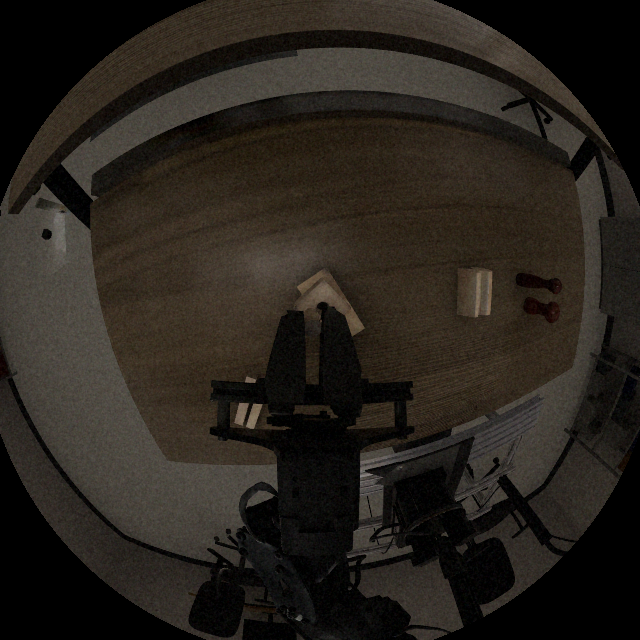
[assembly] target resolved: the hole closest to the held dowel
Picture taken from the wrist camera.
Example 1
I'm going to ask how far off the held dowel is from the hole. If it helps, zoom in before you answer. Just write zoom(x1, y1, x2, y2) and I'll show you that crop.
zoom(260, 250, 360, 350)
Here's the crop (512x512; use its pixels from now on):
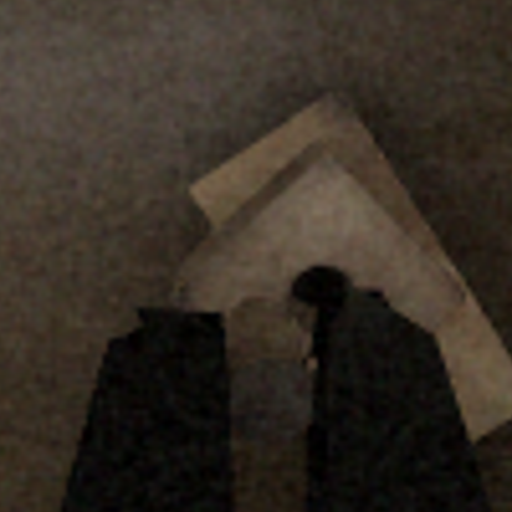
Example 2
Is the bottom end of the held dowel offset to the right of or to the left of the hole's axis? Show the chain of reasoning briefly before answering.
Leading end at (259, 329), hole at (322, 300)
Gap along the axis ≈ 0.7 mm
Pushed straight in, it lands at (259, 328)
Its miss has a component of 63.2 px to the left
Scale that way ≈ 7.2 px/mm
Offset = 63.2 / 7.2 = 8.8 mm
Final answer: Left
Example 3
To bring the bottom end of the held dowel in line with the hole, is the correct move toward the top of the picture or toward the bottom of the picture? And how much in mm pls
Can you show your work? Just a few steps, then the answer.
Leading end at (259, 329), hole at (322, 300)
Gap along the axis ≈ 0.7 mm
Pushed straight in, it lands at (259, 328)
Its miss has a component of 27.3 px toward the bottom of the picture
Scale that way ≈ 7.05 px/mm
Offset = 27.3 / 7.05 = 3.9 mm
Final answer: 3.9 mm up
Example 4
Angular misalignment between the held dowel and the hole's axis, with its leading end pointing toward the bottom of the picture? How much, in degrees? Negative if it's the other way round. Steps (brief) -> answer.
Leading end at (259, 329)
30 mm back along its center line: (265, 368)
If it were straight, that would be at (261, 387)
The difference has a component of 18.5 px toward the top of the picture
At about 8.46 px/mm, that's 18.5 / 8.46 = 2.2 mm
Its rear end leans asin(2.2 / 30) = 4° that way, so its leading end points toward the bottom of the picture
Final answer: +4
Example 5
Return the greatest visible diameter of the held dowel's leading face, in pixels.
67
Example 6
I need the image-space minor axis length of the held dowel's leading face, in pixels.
66
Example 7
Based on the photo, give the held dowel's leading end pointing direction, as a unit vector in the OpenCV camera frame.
[-0.06, -0.17, 0.98]
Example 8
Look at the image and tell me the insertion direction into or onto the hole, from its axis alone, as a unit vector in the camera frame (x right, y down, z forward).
[-0.05, -0.25, 0.97]
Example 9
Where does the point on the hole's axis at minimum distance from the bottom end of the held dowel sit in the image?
(322, 301)
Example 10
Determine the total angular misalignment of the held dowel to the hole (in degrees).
4
